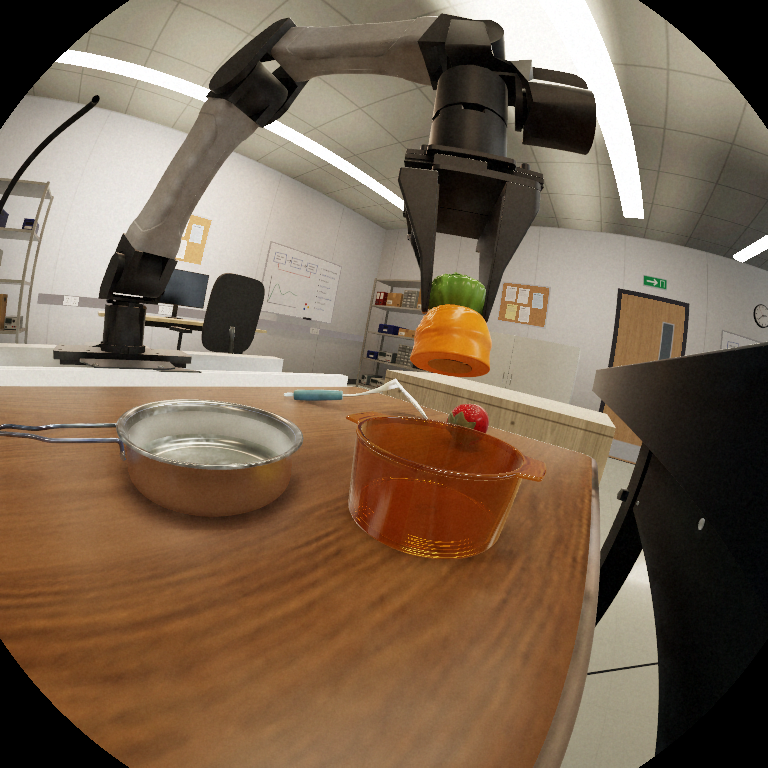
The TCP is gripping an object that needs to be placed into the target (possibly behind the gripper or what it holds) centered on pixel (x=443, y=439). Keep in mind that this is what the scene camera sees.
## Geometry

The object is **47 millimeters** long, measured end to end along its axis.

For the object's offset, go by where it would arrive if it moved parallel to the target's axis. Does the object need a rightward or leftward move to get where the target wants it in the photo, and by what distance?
Rightward, 4 mm

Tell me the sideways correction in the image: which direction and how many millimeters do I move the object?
Right, 4 mm

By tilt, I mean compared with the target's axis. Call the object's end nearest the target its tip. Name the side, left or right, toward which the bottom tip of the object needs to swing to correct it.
left

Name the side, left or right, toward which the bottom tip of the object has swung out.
right

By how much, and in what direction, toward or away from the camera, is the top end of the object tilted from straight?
18° away from the camera
